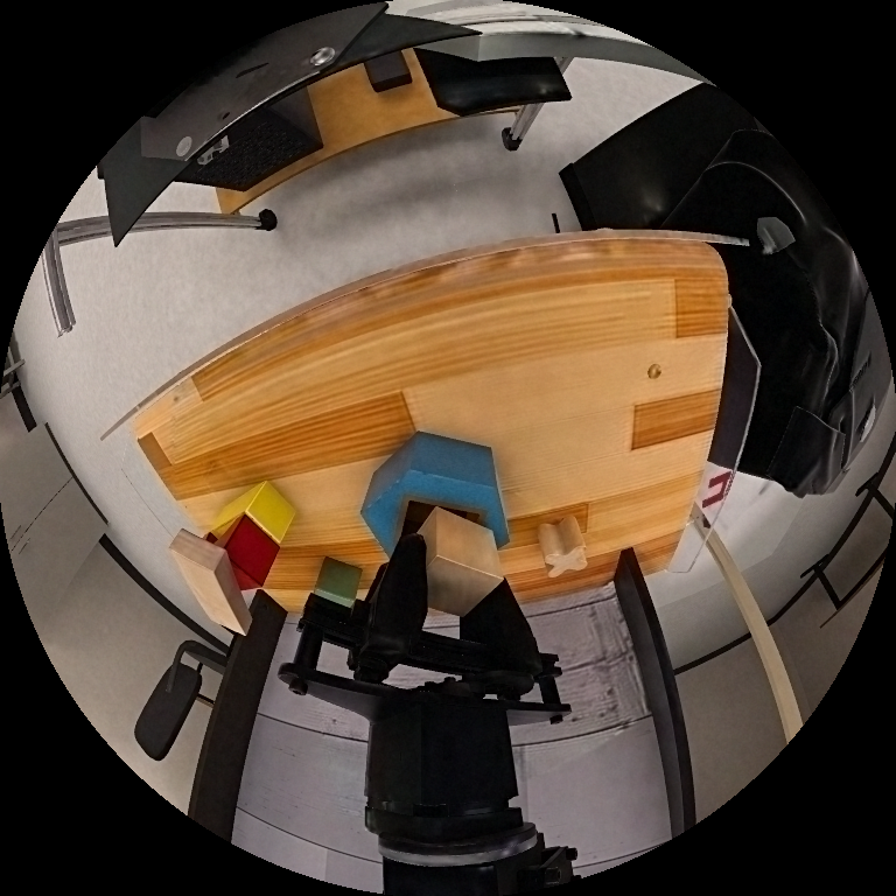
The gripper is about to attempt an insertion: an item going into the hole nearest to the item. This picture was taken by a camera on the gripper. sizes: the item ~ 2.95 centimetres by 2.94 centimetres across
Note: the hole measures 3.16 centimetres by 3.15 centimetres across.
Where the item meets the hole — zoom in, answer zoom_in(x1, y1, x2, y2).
zoom_in(340, 440, 520, 620)
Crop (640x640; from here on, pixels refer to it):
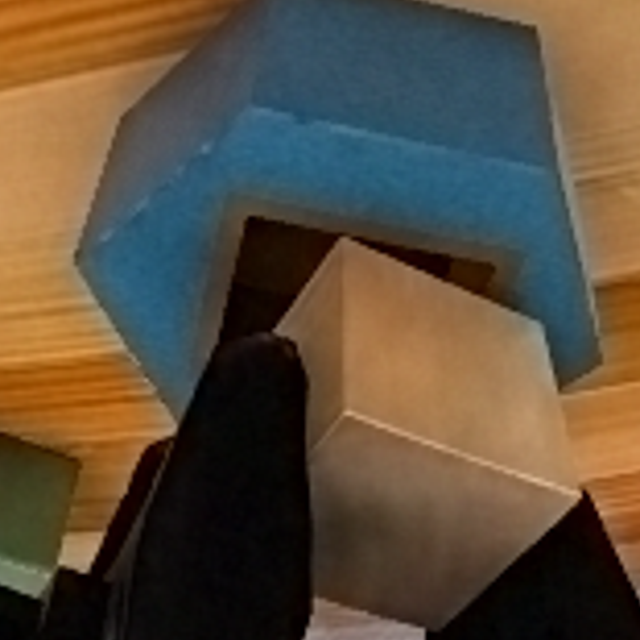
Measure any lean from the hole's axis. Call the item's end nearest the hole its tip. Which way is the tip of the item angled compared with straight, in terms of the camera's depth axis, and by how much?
Away from the camera, 8°
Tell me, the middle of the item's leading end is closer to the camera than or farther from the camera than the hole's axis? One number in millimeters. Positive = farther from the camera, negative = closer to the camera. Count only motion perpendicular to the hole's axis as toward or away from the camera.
1.0
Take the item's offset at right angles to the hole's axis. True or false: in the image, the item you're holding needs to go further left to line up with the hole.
True
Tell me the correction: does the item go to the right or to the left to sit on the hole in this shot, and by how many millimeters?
To the left, 5.3 millimeters
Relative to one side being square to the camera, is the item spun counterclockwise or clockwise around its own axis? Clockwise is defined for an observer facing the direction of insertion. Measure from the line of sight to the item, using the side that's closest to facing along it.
Clockwise
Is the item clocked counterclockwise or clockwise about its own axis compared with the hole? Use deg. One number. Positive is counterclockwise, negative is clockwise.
-17
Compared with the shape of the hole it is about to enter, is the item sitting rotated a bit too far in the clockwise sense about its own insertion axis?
Yes
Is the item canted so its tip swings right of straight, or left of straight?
Left
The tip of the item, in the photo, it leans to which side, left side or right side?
left
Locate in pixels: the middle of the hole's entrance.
(345, 323)
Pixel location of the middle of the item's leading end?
(384, 357)
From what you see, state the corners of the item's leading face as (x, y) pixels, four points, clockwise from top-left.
(341, 232), (543, 321), (420, 460), (231, 388)
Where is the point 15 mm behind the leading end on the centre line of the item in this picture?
(390, 442)
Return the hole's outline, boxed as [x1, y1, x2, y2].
[210, 214, 497, 413]
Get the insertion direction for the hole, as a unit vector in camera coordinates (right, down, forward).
[0.02, -0.55, 0.84]
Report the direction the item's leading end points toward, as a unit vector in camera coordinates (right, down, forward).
[-0.04, -0.43, 0.90]
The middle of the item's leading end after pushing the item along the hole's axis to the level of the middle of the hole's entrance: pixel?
(385, 330)
